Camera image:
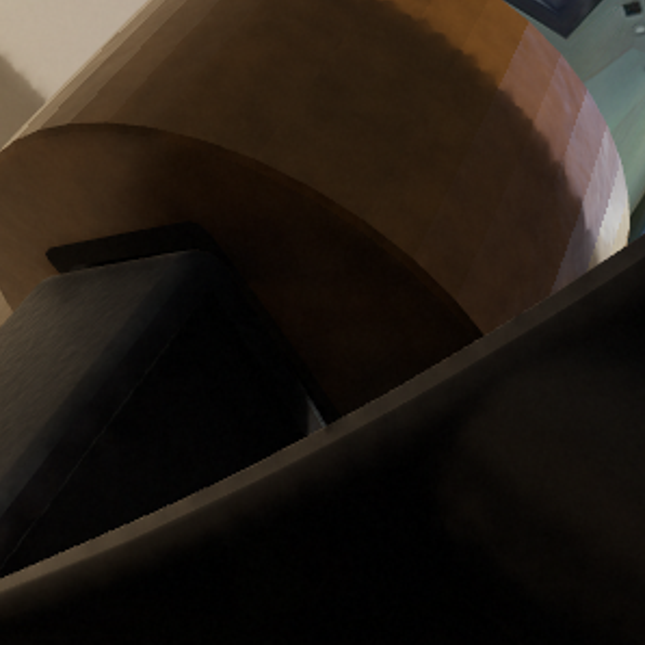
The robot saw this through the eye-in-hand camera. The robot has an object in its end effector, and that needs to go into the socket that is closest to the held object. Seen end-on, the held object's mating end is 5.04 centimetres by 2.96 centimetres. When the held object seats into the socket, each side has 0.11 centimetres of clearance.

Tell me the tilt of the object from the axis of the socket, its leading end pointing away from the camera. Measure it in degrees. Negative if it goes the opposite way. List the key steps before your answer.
If it were straight, the object would be seen about 65° from end-on
It's seen about 59° from end-on
Its rear end leans 65 - 59 = 6° nearer to the camera, so its leading end points further from the camera
Final answer: 6

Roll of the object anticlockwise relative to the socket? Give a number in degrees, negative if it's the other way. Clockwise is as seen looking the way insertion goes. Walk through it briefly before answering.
Across its leading end, its midline runs from [130, 256] to [303, 502]
Matched to the socket, that would run from [128, 256] to [305, 502]
So it's rolled about 1° clockwise
Final answer: -1

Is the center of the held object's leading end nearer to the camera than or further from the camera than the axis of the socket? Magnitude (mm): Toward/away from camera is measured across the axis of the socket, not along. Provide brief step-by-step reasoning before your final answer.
Leading end at [227, 391], socket at [231, 385]
Gap along the axis ≈ 6.8 mm
Pushed straight in, it lands at [252, 353]
Its miss has a component of 38.3 px nearer to the camera
Scale that way ≈ 3.16 px/mm
Offset = 38.3 / 3.16 = 12.1 mm
Final answer: nearer, 12.1 mm

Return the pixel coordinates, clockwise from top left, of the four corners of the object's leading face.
[61, 270], [217, 239], [384, 512], [232, 493]

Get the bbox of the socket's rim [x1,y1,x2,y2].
[63, 246, 389, 504]

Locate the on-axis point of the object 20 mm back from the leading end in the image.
[148, 508]

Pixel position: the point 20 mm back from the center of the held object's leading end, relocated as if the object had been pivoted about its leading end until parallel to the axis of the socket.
[146, 512]

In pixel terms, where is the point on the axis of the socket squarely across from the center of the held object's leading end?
[208, 420]
